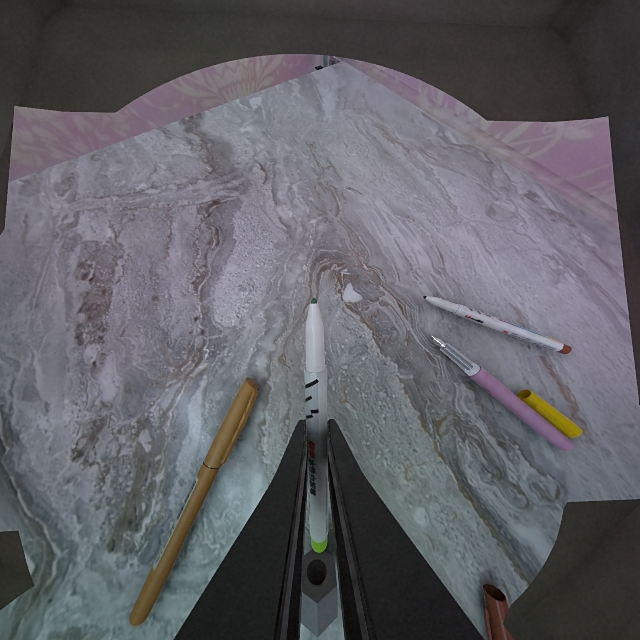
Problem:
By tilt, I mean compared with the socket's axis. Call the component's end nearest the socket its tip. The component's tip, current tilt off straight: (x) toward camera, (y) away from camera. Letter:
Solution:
y
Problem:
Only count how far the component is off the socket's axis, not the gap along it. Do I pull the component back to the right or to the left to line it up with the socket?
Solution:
left
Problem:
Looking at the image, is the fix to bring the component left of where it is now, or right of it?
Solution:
The fix is to bring it left.
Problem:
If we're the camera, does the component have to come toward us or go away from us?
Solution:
away from us
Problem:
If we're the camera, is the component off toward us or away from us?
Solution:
toward us
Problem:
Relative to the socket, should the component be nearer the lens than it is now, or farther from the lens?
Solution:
Farther
